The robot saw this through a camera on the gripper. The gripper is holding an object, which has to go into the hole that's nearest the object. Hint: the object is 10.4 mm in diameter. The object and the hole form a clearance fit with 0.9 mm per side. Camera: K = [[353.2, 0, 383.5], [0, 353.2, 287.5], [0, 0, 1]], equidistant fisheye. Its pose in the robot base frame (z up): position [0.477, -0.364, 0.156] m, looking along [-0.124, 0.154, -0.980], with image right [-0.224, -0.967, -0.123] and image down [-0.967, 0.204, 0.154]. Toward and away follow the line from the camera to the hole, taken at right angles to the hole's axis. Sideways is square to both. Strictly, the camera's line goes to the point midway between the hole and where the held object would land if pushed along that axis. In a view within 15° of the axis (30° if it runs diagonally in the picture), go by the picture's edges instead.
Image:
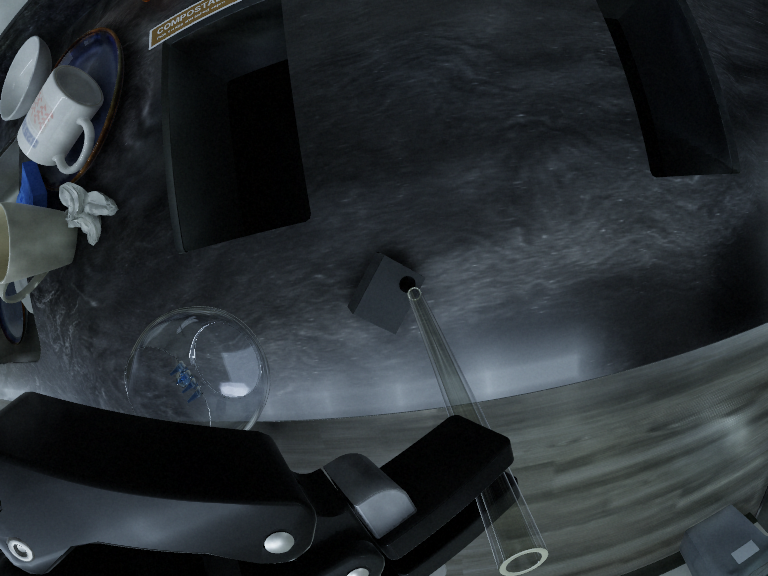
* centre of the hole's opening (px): (407, 284)
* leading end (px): (414, 294)
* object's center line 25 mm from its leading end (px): (418, 303)
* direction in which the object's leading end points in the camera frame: [-0.03, -0.24, 0.97]
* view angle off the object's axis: 16 deg
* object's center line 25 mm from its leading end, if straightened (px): (426, 300)
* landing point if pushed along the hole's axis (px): (413, 293)
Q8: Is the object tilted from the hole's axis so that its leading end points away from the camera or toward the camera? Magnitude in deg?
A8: away, 9 deg
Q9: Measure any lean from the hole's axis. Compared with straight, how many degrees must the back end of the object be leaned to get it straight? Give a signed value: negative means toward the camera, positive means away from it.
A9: +9°
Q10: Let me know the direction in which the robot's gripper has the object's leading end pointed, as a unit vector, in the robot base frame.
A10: [0.11, 0.13, -0.99]
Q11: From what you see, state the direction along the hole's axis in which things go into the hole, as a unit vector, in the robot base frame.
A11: [0.08, 0.35, -0.93]
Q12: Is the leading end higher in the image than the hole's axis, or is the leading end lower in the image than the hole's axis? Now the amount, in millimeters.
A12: lower, 3.9 mm
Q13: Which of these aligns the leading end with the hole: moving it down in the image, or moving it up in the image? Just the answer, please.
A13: up
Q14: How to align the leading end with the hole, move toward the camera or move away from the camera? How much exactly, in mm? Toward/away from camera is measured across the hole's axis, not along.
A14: toward, 7.1 mm
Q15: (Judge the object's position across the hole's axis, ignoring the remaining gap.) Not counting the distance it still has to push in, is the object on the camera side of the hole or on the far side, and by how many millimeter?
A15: On the far side, 7.1 mm.
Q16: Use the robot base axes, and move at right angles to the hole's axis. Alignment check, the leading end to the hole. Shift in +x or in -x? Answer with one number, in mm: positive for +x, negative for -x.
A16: 7.5
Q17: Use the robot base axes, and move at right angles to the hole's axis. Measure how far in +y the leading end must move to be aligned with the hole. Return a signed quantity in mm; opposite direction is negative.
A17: 2.6
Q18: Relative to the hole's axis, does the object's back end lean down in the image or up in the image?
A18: down
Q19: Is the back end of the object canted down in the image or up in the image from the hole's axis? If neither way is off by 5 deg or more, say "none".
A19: down
